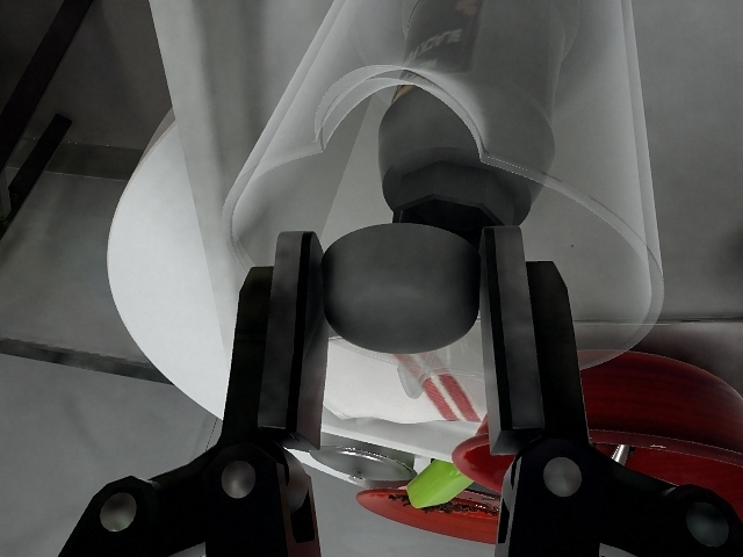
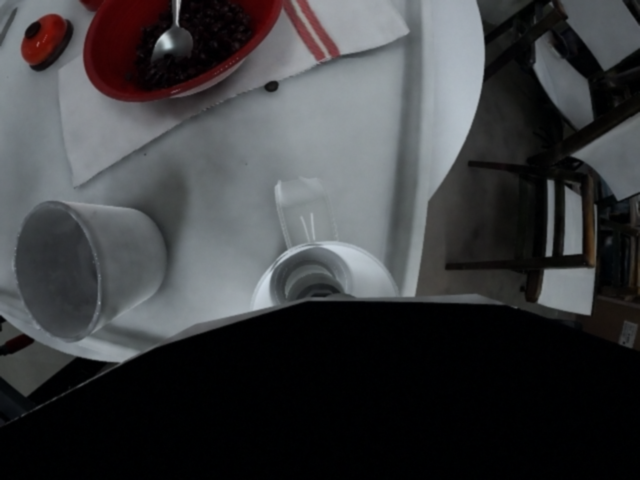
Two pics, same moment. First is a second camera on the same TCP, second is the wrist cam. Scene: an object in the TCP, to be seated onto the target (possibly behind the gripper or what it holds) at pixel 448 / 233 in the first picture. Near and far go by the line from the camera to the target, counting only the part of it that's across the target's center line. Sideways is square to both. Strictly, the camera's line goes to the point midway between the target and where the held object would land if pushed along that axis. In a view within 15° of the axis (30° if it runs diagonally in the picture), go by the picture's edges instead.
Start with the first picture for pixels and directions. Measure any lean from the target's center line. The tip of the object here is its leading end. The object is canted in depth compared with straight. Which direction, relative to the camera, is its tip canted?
Away from the camera
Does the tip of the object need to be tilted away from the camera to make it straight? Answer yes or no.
no
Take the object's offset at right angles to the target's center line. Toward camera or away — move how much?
1 mm away from the camera.
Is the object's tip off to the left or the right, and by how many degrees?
The left, 10°
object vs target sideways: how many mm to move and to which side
8 mm, right
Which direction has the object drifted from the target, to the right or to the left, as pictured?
It has drifted to the left.
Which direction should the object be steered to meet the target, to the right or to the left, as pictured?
It should be steered to the right.
